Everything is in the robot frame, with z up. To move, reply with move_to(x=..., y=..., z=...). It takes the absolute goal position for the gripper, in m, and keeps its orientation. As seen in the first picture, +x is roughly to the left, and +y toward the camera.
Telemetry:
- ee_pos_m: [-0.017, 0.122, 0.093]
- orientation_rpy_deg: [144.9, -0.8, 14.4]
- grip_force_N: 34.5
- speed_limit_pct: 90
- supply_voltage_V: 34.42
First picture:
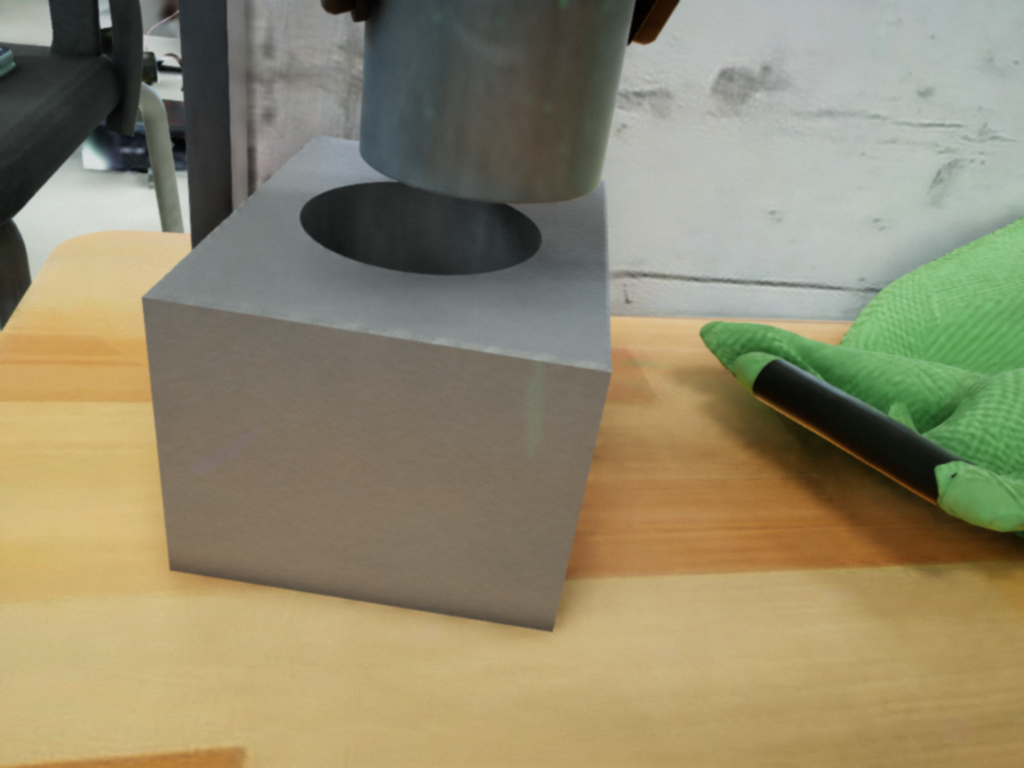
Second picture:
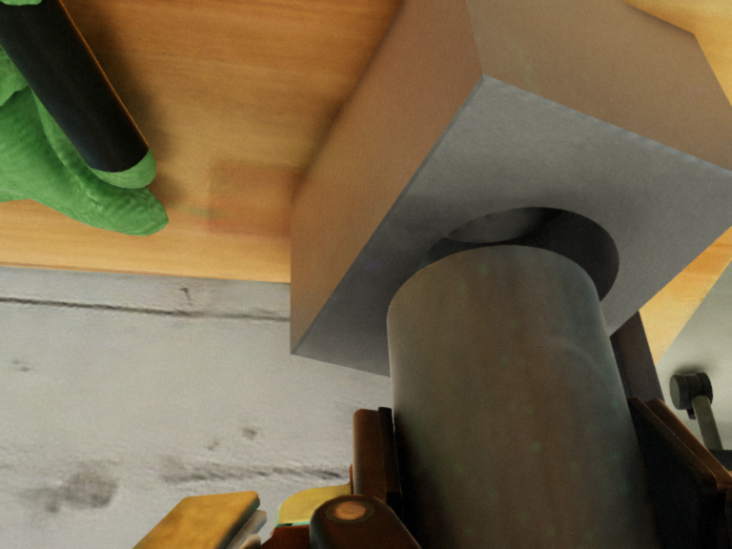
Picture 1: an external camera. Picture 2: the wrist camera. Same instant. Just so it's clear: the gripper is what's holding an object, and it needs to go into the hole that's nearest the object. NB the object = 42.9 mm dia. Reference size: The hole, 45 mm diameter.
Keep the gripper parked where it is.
move_to(x=-0.017, y=0.122, z=0.093)
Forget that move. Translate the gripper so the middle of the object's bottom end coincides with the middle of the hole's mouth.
move_to(x=-0.008, y=0.119, z=0.079)
